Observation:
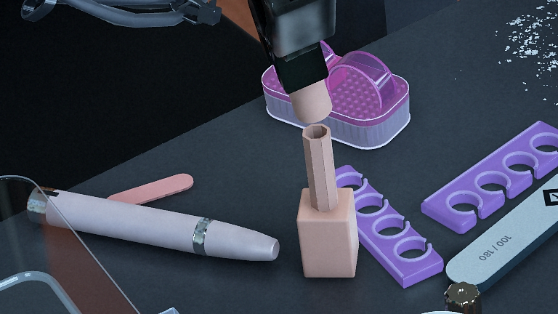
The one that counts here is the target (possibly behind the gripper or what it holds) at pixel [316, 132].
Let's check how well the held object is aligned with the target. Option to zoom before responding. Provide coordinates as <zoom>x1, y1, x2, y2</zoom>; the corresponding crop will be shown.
<zoom>250, 50, 350, 150</zoom>
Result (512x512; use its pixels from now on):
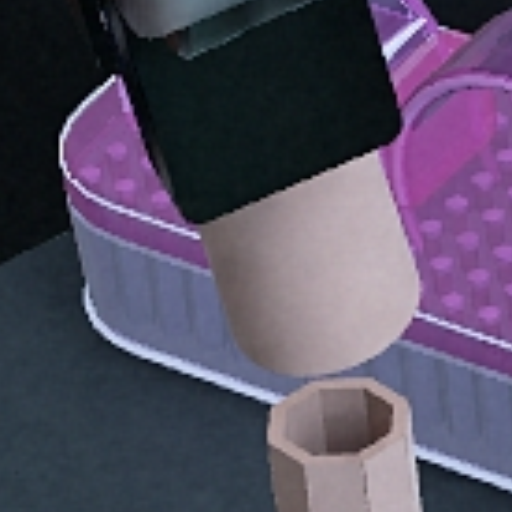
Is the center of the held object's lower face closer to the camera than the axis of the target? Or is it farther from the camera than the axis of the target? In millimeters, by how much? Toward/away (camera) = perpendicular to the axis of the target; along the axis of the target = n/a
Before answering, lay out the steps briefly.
Bottom at (325, 304), target at (338, 421)
Gap along the axis ≈ 13.5 mm
Pushed straight on, it lands at (339, 422)
Its miss has a component of 0.8 px closer to the camera
Scale that way ≈ 6.55 px/mm
Offset = 0.8 / 6.55 = 0.1 mm
So: closer, 0.1 mm
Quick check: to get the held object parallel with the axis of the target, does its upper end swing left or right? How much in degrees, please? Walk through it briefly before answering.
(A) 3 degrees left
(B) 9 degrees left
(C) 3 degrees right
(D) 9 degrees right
Bottom at (325, 304)
10 mm back along its center line: (299, 227)
If it were straight, that would be at (314, 215)
The difference has a component of 16.1 px left
At about 11.0 px/mm, that's 16.1 / 11.0 = 1.5 mm
Its upper end leans asin(1.5 / 10) = 9° that way, so its bottom points right
So: D
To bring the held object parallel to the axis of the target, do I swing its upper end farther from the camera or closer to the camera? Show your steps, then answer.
If it were straight, the held object would be seen about 54° from end-on
It's seen about 47° from end-on
Its upper end leans 54 - 47 = 7° closer to the camera, so its bottom points farther from the camera
So: farther
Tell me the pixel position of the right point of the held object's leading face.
(420, 282)
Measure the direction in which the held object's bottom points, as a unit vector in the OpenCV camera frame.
[0.24, 0.67, 0.70]
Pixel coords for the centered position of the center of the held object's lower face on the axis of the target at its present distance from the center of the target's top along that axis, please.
(324, 303)
